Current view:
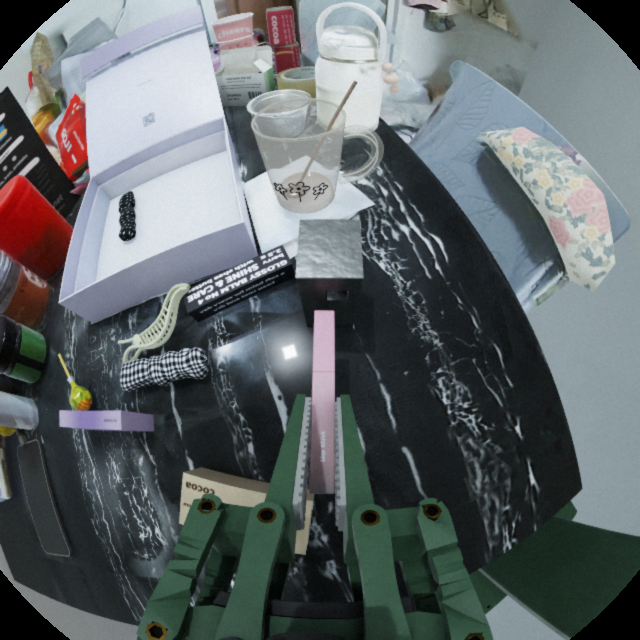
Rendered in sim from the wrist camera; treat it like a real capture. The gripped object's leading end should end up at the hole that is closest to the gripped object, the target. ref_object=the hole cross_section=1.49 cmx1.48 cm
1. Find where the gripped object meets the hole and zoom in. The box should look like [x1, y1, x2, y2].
[250, 260, 390, 400]
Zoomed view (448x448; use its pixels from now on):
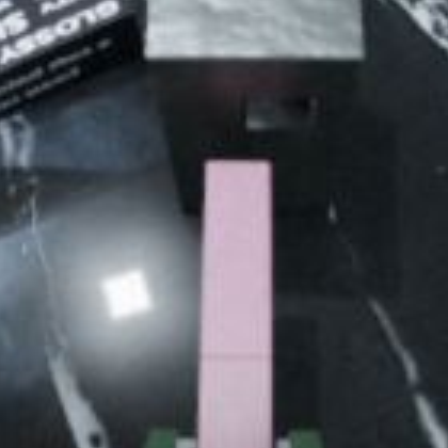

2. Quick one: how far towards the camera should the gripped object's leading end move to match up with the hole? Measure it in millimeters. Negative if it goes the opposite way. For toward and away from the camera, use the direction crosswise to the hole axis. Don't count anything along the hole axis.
4.6

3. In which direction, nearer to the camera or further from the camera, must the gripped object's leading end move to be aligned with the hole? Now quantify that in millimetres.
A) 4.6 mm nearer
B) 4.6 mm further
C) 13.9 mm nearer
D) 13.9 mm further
A

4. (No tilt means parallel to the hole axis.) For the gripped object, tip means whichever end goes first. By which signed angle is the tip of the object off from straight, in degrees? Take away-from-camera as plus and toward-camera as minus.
+10°

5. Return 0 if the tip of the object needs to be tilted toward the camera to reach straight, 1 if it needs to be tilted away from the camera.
0

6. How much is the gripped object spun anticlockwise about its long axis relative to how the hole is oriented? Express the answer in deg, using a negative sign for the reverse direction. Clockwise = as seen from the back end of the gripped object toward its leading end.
-2

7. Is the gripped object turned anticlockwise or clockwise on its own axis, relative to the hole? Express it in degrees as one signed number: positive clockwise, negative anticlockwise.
2

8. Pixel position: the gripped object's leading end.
(237, 176)

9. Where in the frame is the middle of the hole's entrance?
(278, 114)

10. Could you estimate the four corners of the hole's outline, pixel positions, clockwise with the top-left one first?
(242, 97), (315, 98), (311, 129), (243, 128)

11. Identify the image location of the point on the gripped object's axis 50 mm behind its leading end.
(235, 407)

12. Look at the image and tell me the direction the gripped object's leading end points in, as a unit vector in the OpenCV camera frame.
[0.02, -0.85, 0.52]

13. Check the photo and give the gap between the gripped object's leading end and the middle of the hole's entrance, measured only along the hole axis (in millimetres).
12.5 mm

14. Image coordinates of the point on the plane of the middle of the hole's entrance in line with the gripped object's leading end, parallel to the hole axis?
(238, 123)

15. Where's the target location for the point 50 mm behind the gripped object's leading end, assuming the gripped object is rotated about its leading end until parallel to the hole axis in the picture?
(233, 416)
